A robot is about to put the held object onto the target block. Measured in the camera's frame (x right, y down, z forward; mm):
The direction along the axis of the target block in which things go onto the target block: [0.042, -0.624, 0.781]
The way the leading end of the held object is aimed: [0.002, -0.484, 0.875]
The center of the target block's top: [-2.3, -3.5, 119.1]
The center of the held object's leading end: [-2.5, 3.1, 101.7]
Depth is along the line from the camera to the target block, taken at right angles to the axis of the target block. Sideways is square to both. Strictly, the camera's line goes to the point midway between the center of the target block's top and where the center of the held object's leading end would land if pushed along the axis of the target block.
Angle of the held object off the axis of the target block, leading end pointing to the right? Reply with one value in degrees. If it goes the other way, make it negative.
-1
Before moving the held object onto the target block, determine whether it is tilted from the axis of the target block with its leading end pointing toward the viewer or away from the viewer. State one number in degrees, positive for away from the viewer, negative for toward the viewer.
10
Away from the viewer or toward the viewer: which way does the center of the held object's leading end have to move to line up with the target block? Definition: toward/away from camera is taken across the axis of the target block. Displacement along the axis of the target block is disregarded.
Away
